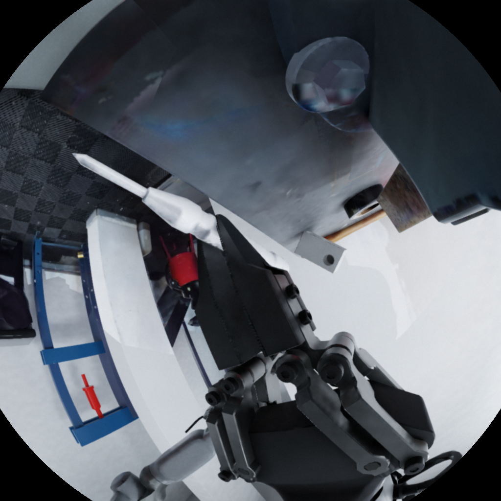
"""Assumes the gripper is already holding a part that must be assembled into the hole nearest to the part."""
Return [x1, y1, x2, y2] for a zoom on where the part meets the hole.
[260, 220, 370, 330]
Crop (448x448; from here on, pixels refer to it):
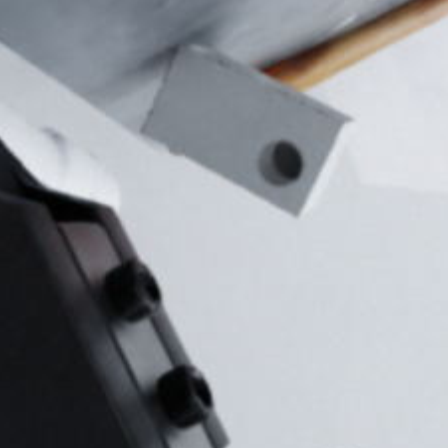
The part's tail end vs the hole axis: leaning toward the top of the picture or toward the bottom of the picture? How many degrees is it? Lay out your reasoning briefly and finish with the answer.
Leading end at (98, 204)
20 mm back along its center line: (29, 166)
If it were straight, that would be at (40, 221)
The difference has a component of 52.3 px toward the top of the picture
At about 7.02 px/mm, that's 52.3 / 7.02 = 7.5 mm
Its tail end leans asin(7.5 / 20) = 22° that way, so its leading end points toward the bottom of the picture
So: up, 22 degrees
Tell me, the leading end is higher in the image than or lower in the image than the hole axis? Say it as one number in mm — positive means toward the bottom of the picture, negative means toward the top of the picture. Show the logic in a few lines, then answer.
Leading end at (98, 204), hole at (279, 163)
Gap along the axis ≈ 146.1 mm
Pushed straight in, it lands at (279, 148)
Its miss has a component of 15.4 px toward the top of the picture
Scale that way ≈ 3.1 px/mm
Offset = 15.4 / 3.1 = 5.0 mm
So: -5.0
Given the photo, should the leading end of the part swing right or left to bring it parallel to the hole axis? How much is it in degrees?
left, 8 degrees
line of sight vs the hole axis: 12 degrees
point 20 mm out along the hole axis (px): (267, 168)
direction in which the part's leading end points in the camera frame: [0.62, 0.34, 0.71]
